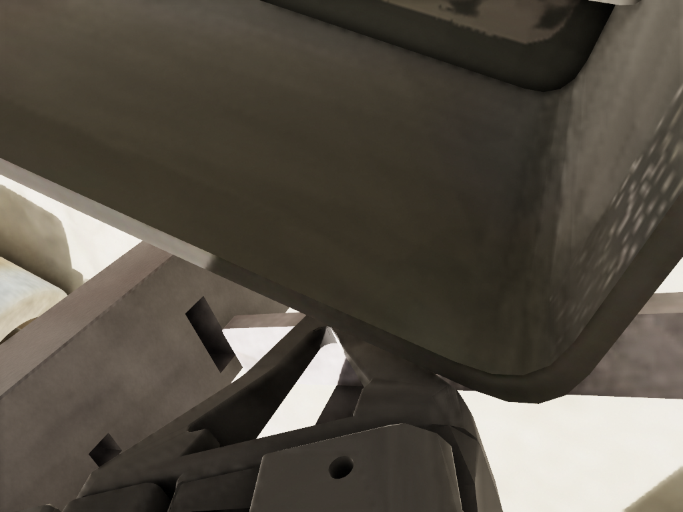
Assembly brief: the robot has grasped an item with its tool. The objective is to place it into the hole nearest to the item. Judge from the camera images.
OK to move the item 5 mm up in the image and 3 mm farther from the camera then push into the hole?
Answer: Yes. It's already straight, so go ahead.
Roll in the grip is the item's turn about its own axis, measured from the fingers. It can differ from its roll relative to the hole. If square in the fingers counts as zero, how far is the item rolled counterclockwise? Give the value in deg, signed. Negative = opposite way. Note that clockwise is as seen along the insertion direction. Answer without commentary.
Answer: 0
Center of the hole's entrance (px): (212, 334)
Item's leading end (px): (242, 349)
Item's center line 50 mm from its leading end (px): (368, 348)
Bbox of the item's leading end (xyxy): [220, 315, 261, 381]
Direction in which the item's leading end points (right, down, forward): [-0.85, 0.10, 0.52]
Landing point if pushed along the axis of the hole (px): (206, 349)
